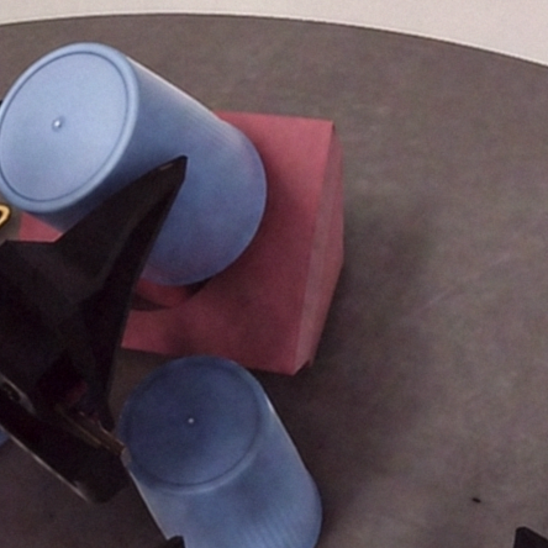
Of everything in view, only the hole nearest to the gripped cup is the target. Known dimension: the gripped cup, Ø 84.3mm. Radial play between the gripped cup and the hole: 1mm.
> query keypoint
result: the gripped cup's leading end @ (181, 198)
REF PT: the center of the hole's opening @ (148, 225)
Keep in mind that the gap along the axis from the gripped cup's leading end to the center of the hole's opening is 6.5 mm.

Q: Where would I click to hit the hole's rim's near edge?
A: (226, 247)

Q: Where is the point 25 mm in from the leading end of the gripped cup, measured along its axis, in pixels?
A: (160, 185)

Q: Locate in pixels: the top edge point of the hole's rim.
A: (174, 142)

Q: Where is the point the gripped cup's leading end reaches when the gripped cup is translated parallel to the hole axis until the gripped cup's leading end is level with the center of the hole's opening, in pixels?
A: (186, 200)

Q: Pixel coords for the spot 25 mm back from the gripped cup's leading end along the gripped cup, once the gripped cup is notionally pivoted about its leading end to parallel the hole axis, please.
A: (161, 191)

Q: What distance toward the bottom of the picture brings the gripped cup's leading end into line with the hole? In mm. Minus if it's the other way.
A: 16.9

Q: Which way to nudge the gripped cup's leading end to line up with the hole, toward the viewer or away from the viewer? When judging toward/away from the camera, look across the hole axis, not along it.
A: Away

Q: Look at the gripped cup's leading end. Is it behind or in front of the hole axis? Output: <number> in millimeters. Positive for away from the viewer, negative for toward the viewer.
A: -15.8

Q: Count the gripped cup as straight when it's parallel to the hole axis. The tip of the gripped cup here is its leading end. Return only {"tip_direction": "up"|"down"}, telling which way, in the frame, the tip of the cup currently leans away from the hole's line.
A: {"tip_direction": "down"}

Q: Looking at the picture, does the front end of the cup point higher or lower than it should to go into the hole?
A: lower

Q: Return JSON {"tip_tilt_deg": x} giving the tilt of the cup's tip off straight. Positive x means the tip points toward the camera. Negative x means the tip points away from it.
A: {"tip_tilt_deg": 3}
